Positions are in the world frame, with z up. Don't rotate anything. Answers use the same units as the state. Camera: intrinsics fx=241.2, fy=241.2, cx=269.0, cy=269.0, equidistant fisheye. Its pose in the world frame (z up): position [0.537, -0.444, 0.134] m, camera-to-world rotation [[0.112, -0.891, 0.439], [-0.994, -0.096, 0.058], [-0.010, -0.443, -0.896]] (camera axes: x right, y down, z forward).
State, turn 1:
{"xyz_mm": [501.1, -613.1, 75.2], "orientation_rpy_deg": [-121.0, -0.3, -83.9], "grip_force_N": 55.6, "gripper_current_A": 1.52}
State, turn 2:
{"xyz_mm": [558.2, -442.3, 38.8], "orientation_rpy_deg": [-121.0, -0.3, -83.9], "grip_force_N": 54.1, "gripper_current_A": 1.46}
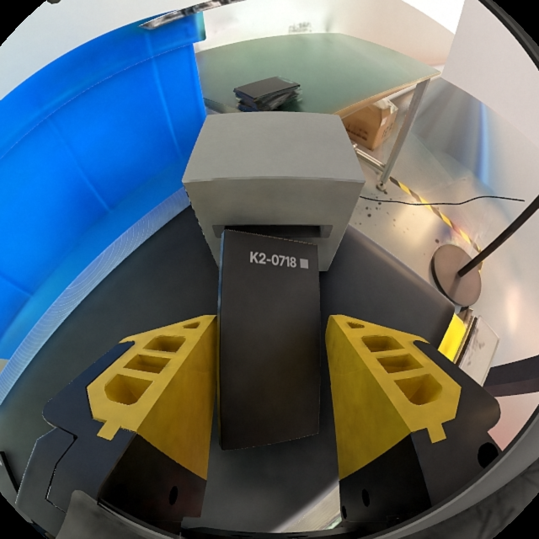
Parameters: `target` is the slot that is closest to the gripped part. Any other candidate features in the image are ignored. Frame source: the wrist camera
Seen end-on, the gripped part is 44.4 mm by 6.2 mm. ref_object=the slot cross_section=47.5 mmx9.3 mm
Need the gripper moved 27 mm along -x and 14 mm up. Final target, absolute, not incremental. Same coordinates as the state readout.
[531.2, -442.3, 52.8]
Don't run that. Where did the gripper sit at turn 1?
[501.1, -613.1, 75.2]
